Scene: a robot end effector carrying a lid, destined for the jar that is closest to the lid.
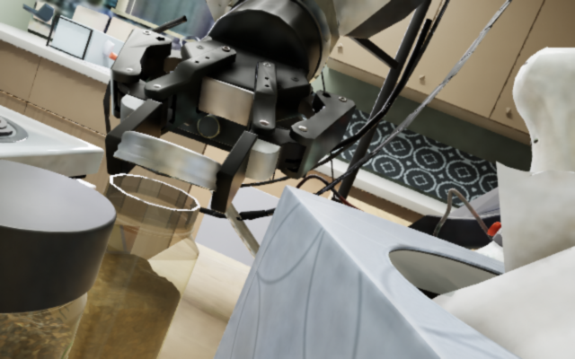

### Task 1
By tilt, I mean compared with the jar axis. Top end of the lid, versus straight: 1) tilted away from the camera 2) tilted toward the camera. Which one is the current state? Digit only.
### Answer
1
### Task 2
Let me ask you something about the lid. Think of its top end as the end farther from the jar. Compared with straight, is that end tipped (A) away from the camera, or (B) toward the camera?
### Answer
A
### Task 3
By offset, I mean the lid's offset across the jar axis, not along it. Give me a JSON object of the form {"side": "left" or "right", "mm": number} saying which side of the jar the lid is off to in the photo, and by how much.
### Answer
{"side": "right", "mm": 1.7}
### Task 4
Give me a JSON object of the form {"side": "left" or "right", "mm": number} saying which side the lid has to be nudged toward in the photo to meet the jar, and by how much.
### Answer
{"side": "left", "mm": 1.7}
